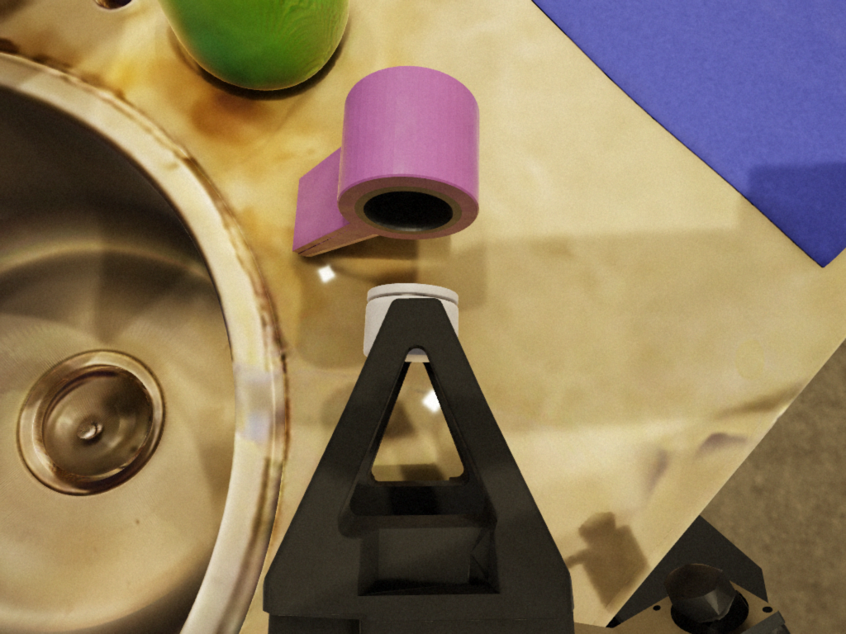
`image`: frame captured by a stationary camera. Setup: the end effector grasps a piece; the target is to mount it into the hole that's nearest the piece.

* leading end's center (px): (412, 295)
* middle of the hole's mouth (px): (408, 213)
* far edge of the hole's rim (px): (408, 231)
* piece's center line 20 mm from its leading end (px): (410, 354)
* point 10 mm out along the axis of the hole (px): (407, 240)
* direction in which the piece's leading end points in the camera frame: [0.03, -0.98, 0.19]
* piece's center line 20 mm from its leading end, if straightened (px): (410, 354)
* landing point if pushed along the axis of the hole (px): (415, 212)
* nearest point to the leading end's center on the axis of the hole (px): (405, 295)

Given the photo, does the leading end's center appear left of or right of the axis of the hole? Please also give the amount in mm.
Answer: right, 2.7 mm

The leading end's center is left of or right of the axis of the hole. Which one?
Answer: right

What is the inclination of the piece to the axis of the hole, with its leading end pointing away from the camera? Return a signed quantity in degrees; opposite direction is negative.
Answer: 0

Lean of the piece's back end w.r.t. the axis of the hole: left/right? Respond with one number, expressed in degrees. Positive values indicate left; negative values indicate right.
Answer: 0

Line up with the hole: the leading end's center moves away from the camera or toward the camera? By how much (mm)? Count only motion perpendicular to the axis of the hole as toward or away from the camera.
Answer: away, 0.8 mm

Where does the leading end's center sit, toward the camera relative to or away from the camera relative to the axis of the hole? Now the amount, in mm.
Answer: toward, 0.8 mm
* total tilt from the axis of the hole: 0°
